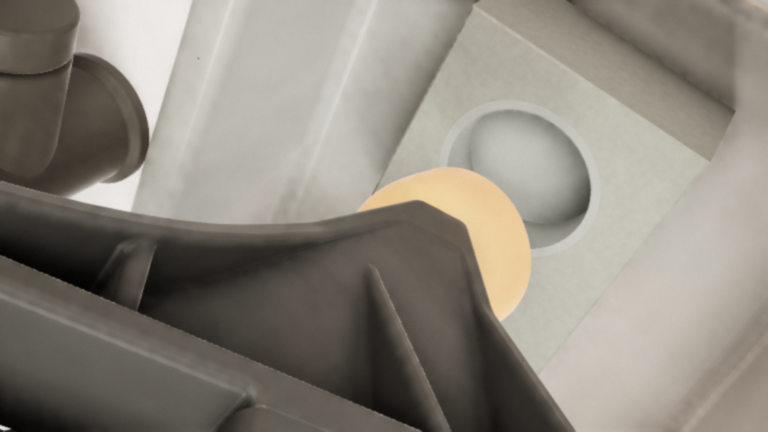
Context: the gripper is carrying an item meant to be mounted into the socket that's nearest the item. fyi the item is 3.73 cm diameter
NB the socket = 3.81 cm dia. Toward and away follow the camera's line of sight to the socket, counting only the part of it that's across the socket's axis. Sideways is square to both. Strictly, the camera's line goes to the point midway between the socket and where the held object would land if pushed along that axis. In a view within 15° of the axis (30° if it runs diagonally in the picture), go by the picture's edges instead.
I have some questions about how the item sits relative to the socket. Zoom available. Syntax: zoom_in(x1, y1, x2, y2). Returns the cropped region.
zoom_in(300, 0, 710, 410)
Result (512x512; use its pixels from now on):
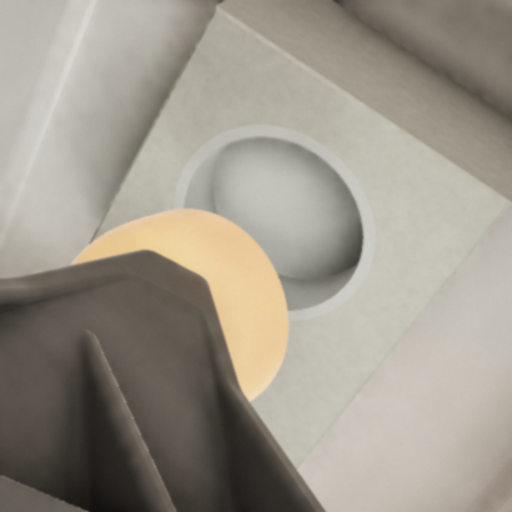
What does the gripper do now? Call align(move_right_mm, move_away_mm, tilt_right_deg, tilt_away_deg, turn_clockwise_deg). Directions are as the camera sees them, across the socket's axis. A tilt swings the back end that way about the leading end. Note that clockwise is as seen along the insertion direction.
align(-0.3, -0.9, 11, 3, 0)
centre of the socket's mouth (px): (270, 227)
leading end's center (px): (194, 310)
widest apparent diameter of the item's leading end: 208 px
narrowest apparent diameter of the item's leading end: 173 px
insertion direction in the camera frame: [0.46, -0.40, 0.80]
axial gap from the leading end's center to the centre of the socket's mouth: 37.7 mm
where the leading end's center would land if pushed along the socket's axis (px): (268, 230)
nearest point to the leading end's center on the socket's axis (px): (196, 306)
